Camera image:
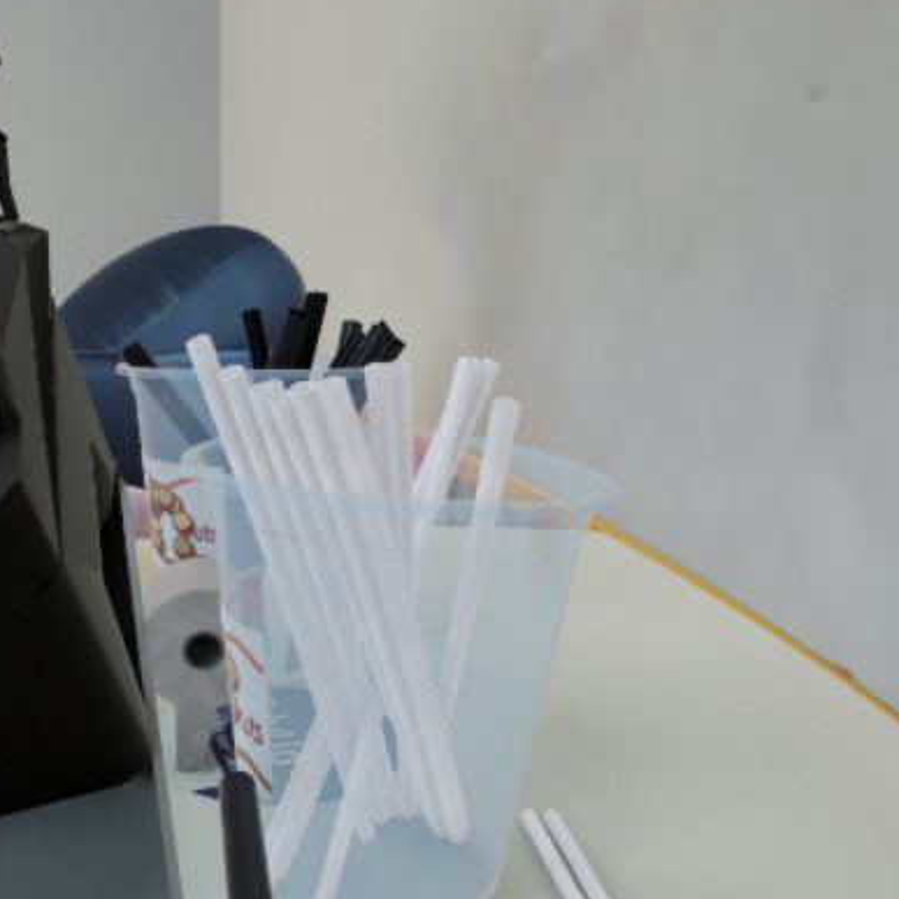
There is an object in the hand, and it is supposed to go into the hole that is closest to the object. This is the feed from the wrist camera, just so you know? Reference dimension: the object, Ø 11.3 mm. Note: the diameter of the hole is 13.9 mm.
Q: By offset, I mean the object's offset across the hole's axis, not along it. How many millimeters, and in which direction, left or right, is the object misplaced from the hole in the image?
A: 5.9 mm, right
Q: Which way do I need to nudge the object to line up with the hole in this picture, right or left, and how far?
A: Left, 5.9 mm
